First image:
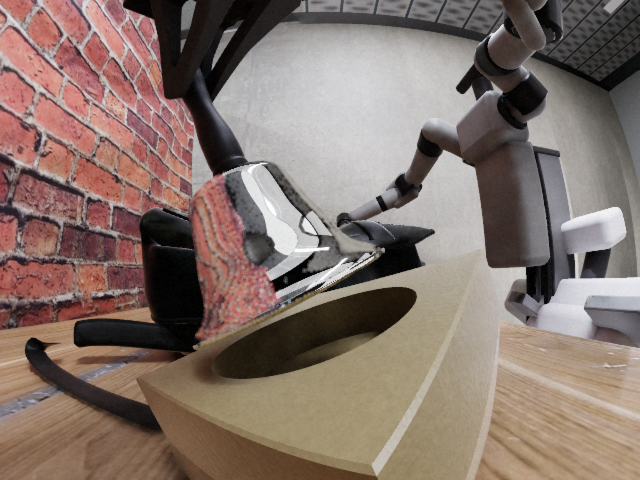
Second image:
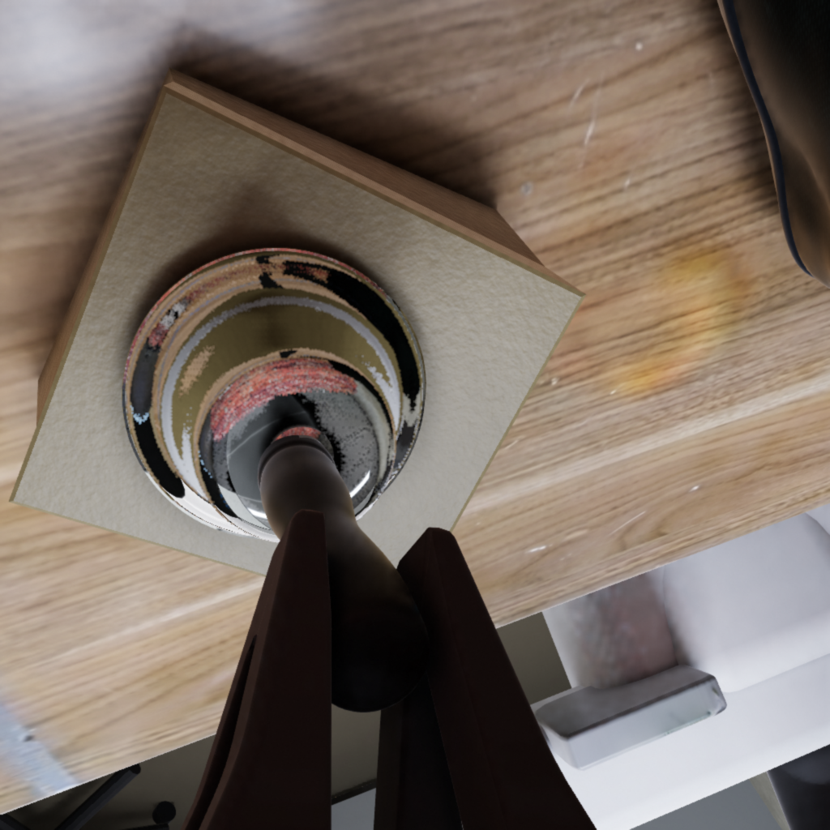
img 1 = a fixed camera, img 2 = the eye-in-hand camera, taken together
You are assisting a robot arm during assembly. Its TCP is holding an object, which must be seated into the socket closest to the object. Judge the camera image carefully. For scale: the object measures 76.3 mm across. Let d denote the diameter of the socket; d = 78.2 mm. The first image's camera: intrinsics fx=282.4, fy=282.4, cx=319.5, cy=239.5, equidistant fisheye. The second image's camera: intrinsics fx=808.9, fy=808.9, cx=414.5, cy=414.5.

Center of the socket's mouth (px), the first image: (312, 326)
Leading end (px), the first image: (291, 302)
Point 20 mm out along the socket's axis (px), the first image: (293, 275)
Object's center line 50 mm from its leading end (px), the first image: (233, 185)
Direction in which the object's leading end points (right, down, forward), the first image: [0.47, 0.88, -0.11]
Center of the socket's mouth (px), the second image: (285, 395)
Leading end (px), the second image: (280, 398)
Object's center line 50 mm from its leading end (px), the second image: (299, 457)
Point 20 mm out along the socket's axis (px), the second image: (289, 425)
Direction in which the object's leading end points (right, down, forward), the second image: [-0.23, -0.26, 0.94]
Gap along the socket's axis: 10.8 mm
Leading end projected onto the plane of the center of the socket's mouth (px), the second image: (277, 382)
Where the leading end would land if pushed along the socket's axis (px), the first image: (301, 330)
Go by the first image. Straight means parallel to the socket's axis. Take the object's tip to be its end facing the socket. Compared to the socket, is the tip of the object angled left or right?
Right.
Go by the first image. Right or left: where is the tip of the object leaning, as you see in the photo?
right
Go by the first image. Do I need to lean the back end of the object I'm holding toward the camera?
Yes.
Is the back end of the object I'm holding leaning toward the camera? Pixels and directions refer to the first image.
No.
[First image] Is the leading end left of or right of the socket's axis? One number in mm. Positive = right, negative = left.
-4.1
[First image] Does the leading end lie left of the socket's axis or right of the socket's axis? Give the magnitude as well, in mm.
Left, 4.1 mm
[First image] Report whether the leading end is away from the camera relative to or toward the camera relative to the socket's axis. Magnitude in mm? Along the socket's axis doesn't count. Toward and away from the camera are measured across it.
Toward, 0.3 mm
